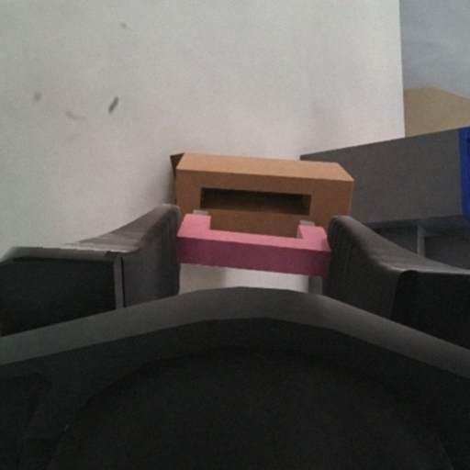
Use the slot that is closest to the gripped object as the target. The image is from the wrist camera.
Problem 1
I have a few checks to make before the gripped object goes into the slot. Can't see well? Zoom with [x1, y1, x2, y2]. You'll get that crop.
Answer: [130, 130, 330, 330]
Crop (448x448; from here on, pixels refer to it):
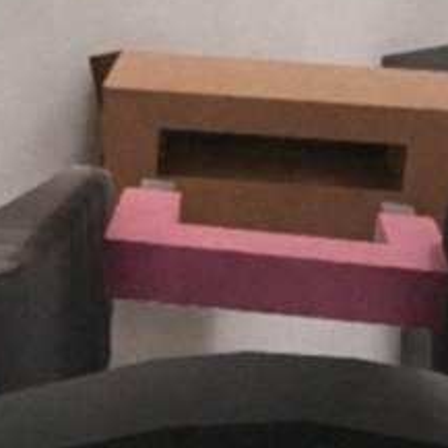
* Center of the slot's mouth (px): [281, 160]
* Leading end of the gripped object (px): [275, 198]
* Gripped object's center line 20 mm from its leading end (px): [276, 237]
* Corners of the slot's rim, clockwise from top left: [158, 128], [407, 145], [402, 191], [156, 175]
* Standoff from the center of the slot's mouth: 29 mm
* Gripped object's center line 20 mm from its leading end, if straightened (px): [279, 240]
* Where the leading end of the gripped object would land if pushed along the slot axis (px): [270, 151]
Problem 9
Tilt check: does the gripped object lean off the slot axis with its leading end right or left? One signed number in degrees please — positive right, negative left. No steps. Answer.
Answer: 1
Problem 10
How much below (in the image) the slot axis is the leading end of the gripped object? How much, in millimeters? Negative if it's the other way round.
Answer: -2
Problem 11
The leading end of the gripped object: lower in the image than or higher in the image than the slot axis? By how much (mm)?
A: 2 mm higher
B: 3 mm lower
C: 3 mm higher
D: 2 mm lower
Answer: A
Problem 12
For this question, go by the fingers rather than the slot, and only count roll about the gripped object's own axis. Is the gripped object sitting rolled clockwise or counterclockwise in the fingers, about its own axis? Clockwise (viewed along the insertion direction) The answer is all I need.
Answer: Clockwise
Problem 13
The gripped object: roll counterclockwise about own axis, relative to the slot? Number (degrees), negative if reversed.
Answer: -2
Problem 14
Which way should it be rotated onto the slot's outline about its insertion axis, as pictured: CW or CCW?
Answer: CCW
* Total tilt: 2 deg
